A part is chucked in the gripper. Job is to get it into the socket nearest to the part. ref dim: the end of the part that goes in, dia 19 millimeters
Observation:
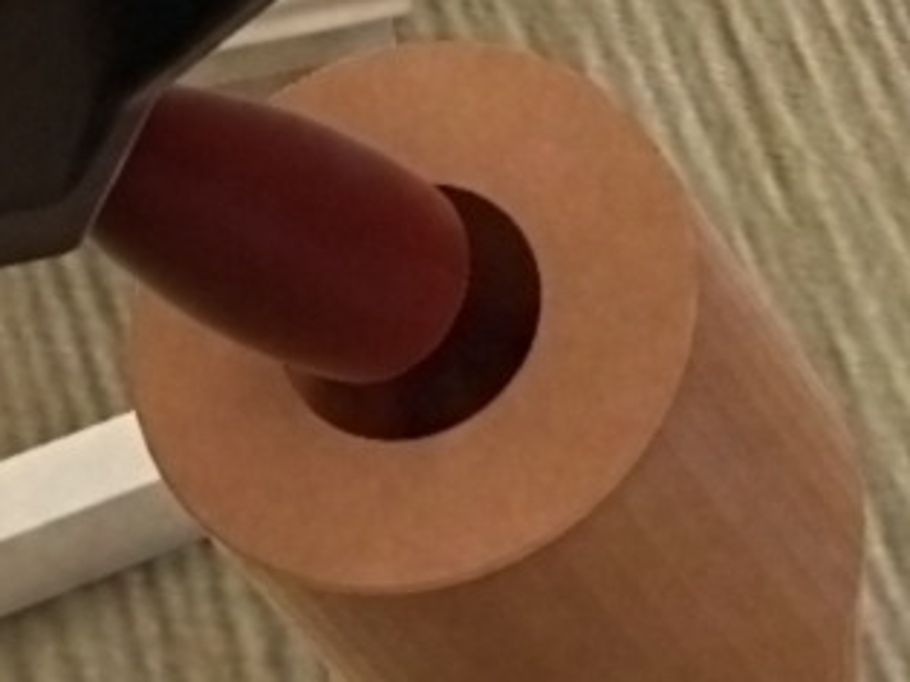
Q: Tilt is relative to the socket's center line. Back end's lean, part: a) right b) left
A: b
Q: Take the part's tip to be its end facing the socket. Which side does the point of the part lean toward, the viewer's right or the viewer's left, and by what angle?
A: The viewer's right, 14°
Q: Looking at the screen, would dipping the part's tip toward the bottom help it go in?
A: Yes
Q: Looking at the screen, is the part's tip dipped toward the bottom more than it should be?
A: No
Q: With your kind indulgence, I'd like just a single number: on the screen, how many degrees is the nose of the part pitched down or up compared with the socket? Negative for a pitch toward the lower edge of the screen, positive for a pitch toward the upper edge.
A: +6°
